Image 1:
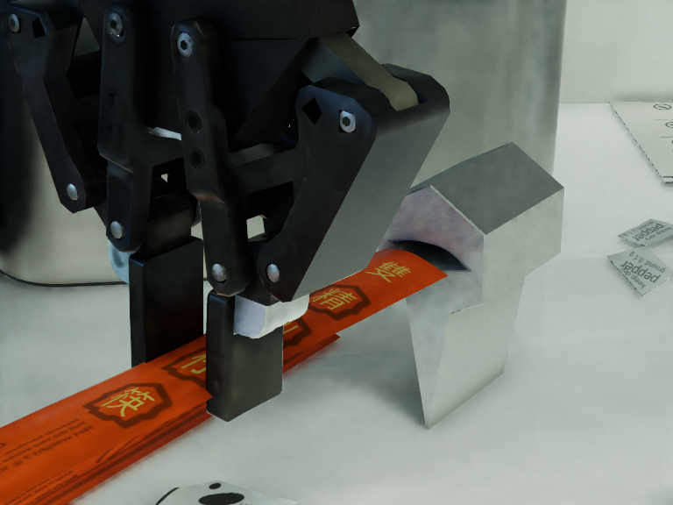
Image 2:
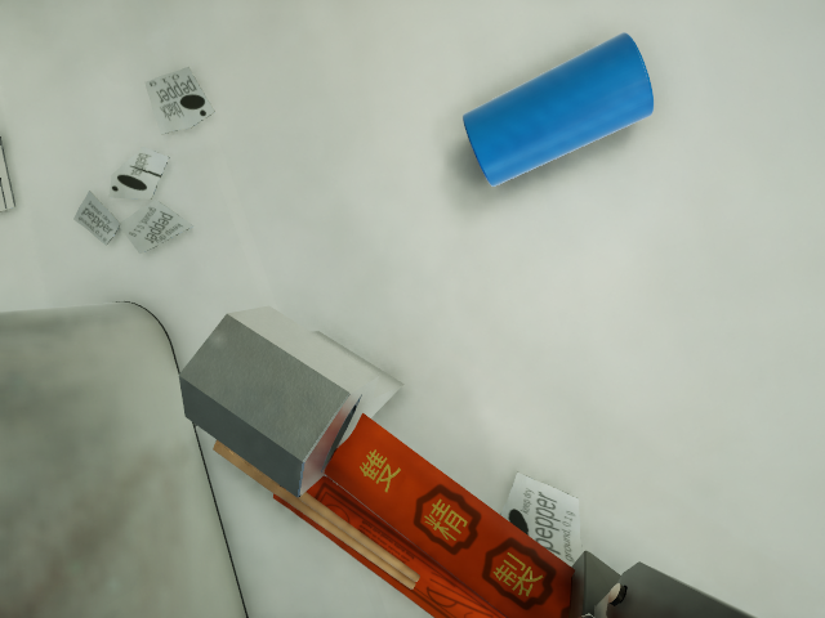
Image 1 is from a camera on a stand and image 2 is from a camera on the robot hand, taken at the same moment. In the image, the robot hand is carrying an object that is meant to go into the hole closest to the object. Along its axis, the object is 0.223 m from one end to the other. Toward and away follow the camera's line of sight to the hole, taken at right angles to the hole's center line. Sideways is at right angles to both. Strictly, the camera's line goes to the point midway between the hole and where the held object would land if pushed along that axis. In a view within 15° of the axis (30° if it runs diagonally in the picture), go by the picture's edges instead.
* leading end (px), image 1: (416, 261)
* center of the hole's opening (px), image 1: (429, 254)
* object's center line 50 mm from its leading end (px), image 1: (310, 312)
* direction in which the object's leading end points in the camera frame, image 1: [0.66, -0.30, 0.69]
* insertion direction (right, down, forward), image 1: [0.62, -0.34, 0.71]
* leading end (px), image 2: (341, 442)
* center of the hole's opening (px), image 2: (340, 434)
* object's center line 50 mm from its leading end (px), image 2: (463, 536)
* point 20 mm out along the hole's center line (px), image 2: (390, 467)
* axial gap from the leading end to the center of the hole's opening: 0.7 mm
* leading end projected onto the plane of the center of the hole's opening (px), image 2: (339, 441)
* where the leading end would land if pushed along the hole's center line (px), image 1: (417, 260)

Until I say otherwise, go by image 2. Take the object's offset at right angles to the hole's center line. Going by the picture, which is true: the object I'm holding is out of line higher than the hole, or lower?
lower

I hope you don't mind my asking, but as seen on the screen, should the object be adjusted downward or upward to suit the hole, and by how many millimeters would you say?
Upward, 2.1 mm

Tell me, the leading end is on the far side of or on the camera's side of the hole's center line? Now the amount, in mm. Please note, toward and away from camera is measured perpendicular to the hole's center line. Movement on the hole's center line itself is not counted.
far side, 5.1 mm

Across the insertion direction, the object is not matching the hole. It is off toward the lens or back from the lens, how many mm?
Back from the lens, 5.1 mm.

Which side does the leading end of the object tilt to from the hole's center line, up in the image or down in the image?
up

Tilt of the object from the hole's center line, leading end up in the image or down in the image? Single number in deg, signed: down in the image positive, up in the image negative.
-3
